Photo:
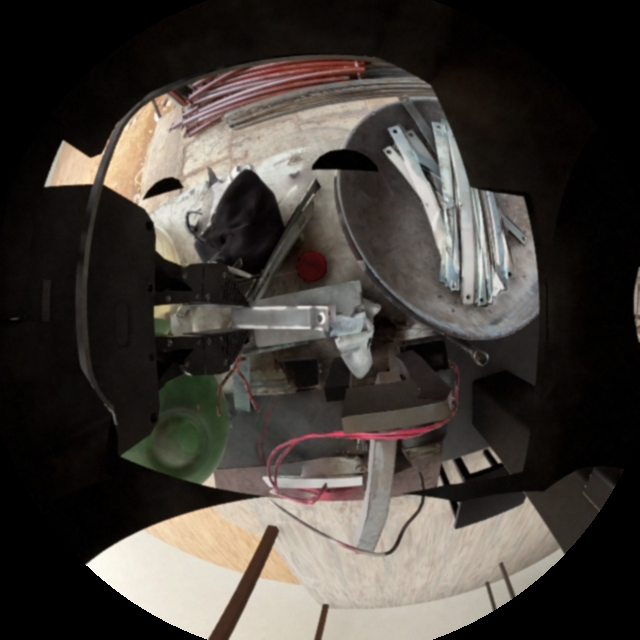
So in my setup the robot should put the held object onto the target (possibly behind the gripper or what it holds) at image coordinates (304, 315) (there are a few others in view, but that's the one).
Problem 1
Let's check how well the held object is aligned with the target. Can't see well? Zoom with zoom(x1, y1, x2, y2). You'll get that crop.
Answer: zoom(150, 170, 410, 430)
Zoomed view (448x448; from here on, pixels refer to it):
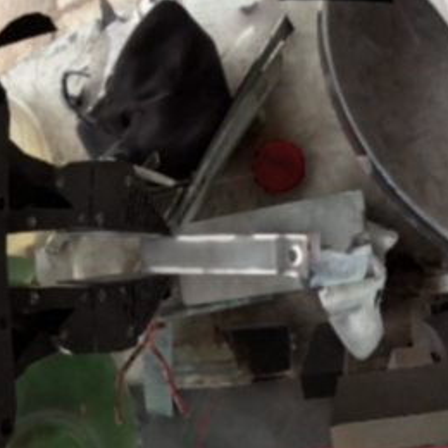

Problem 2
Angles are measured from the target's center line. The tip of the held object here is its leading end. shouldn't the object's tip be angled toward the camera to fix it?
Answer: yes

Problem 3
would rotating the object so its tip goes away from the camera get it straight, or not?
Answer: no

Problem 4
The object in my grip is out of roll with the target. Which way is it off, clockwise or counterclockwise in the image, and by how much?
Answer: Clockwise, by 9°.

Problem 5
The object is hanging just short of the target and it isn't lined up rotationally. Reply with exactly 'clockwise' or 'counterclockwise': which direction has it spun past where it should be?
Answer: clockwise

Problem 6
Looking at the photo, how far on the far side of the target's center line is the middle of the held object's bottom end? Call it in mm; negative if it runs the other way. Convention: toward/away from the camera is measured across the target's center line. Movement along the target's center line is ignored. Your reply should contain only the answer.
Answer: 12

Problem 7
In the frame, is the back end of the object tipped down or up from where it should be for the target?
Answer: down

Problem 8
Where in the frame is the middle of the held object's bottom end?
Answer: (243, 247)

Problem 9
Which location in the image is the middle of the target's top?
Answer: (266, 251)

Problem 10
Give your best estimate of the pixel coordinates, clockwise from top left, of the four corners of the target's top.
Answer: (169, 227), (361, 189), (376, 277), (184, 306)

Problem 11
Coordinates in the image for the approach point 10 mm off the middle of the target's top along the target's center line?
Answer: (262, 252)

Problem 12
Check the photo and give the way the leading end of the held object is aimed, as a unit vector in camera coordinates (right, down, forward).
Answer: [0.03, -0.09, 1.00]

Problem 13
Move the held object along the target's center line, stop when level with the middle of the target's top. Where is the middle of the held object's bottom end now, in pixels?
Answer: (247, 246)
